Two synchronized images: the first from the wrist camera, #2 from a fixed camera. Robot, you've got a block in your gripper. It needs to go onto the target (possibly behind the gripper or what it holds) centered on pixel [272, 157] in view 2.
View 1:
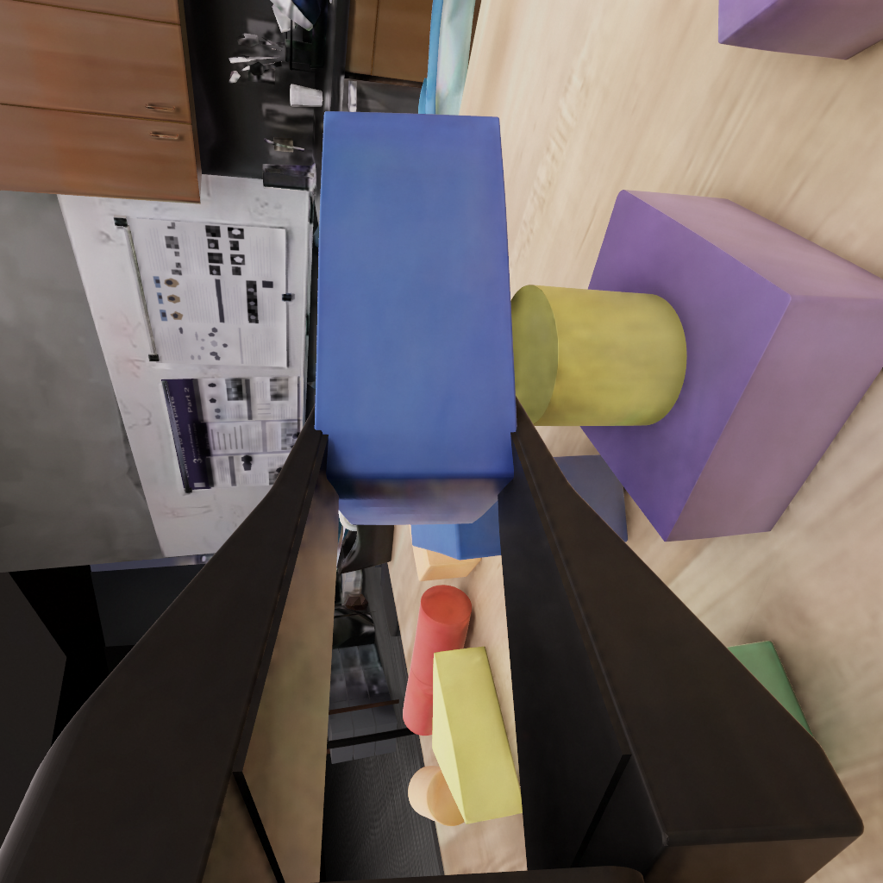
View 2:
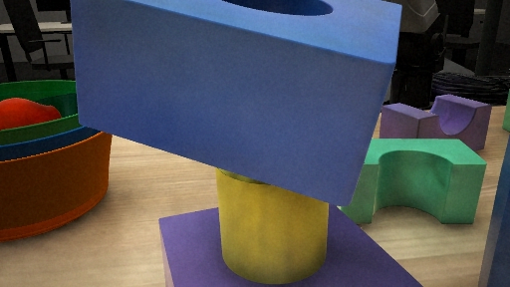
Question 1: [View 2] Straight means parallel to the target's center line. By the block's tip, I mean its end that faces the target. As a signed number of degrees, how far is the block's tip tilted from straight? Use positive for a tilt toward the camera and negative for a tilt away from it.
-9°
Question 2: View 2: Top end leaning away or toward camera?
toward
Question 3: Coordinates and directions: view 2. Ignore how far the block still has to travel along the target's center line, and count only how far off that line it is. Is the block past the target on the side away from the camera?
Yes
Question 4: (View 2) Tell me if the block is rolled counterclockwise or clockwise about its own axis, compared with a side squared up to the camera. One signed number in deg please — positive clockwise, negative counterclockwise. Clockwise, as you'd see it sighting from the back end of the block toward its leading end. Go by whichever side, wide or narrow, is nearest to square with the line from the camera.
15
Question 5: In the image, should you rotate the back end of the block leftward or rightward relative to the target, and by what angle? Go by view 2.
Leftward, 10°
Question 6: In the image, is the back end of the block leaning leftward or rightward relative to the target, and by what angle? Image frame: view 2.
Rightward, 10°
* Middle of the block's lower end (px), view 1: (484, 356)
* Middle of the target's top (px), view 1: (524, 356)
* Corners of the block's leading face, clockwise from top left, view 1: (500, 110), (522, 479), (473, 526), (464, 291)
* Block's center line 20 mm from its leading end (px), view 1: (405, 356)
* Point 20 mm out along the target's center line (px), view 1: (455, 356)
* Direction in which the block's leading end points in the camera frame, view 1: [1.00, -0.01, 0.07]
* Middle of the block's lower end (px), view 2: (250, 109)
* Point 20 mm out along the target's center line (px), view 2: (272, 99)
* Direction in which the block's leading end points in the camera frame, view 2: [-0.15, 0.86, 0.49]
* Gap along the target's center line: 15 mm
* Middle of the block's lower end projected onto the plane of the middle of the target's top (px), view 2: (251, 151)
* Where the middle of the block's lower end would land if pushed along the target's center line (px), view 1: (538, 355)
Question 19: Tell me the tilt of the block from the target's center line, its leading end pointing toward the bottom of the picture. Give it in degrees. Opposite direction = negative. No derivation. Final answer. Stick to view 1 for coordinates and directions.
0
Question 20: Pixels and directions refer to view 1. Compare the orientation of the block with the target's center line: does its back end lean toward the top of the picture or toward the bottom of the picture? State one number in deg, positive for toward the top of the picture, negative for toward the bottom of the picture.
0
